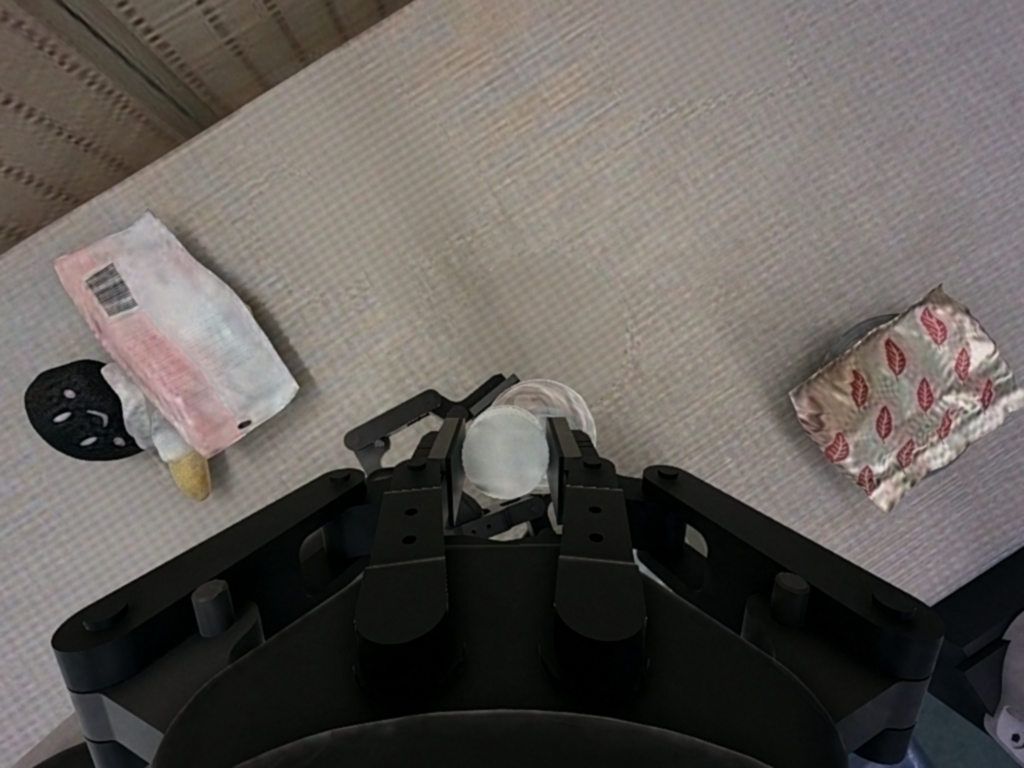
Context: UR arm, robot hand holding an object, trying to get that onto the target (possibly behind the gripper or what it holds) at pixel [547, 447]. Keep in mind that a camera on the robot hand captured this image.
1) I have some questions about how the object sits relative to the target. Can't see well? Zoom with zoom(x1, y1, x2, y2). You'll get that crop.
zoom(340, 310, 610, 580)
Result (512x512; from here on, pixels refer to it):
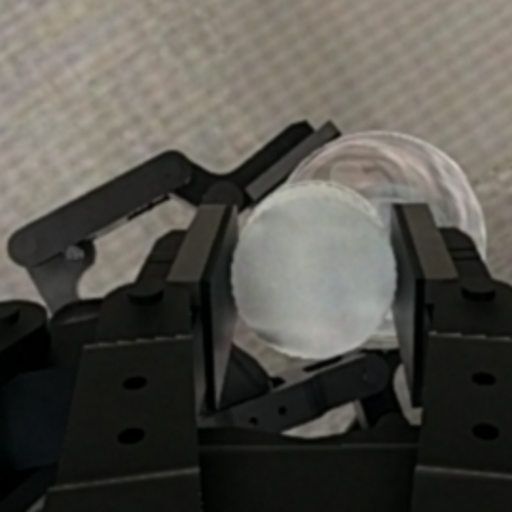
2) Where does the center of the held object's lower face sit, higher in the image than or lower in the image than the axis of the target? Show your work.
Leading end at x=314, y=257, target at x=392, y=261
Gap along the axis ≈ 10.2 mm
Pushed straight on, it lands at x=314, y=251
Its miss has a component of 9.8 px toward the top of the picture
Scale that way ≈ 4.76 px/mm
Offset = 9.8 / 4.76 = 2.1 mm
Answer: higher
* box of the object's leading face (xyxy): [237, 180, 391, 333]
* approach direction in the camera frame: [-0.01, 0.01, 1.00]
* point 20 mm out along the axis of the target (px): x=403, y=275
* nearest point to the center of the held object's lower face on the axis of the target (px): x=397, y=268
